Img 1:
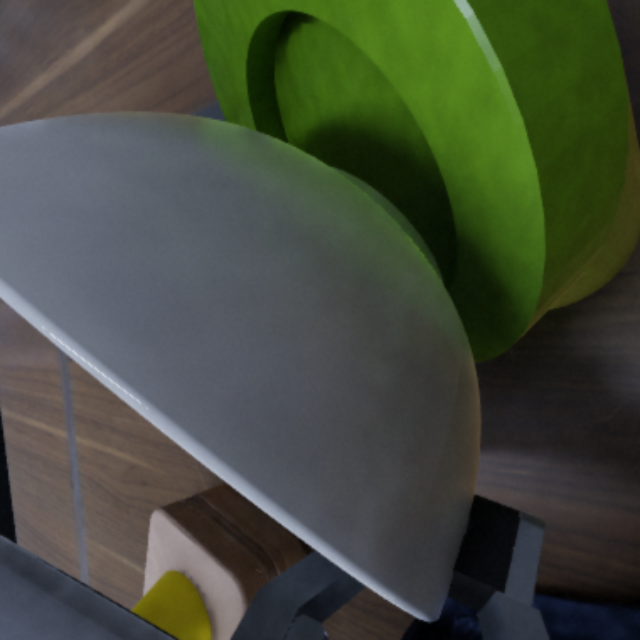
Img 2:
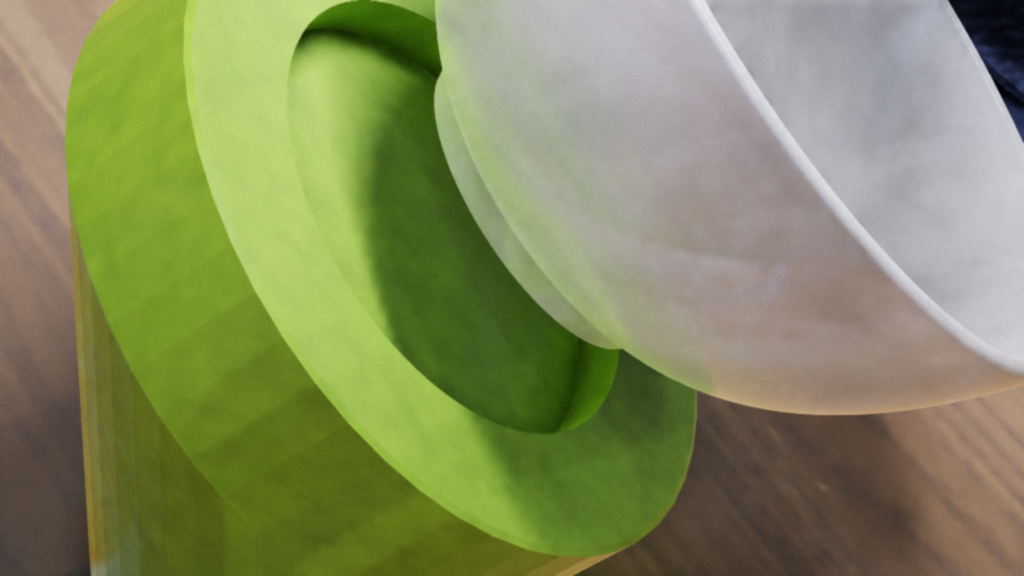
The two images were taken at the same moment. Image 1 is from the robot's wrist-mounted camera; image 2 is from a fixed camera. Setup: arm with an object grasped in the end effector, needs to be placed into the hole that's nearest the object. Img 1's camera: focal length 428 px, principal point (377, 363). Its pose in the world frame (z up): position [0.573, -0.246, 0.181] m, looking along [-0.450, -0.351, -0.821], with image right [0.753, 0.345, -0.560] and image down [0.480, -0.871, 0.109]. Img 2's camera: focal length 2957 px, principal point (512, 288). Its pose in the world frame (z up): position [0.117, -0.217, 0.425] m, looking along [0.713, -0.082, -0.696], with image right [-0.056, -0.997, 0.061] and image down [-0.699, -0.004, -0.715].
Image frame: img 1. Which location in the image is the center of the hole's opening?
(343, 191)
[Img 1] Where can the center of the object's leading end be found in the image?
(363, 254)
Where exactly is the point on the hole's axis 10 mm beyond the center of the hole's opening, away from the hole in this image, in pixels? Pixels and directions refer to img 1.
(317, 210)
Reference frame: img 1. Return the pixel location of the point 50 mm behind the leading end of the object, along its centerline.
(245, 379)
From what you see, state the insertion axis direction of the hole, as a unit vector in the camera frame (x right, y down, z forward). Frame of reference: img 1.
[0.71, -0.63, 0.30]
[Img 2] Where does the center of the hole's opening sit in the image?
(461, 212)
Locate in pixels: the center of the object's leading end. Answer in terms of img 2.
(539, 204)
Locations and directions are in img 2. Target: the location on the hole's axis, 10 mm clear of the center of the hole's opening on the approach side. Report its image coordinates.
(504, 186)
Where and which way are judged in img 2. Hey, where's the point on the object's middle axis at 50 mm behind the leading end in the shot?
(771, 55)
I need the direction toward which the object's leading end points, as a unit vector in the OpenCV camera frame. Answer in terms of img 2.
[-0.78, 0.50, 0.38]
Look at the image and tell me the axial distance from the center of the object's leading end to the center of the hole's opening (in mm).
5 mm
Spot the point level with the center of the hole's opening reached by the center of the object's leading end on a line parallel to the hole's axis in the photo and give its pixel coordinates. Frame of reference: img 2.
(520, 216)
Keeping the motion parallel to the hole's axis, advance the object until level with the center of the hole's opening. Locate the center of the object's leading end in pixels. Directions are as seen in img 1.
(374, 246)
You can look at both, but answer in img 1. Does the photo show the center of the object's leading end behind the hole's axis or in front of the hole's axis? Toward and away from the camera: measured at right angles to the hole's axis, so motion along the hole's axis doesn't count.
Behind
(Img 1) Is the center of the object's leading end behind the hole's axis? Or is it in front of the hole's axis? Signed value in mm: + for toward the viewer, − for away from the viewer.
-3
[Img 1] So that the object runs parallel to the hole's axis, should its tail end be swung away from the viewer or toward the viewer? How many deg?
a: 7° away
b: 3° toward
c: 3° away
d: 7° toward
c
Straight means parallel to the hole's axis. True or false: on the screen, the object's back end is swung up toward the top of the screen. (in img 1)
False
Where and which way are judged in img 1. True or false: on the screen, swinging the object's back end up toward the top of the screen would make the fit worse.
False
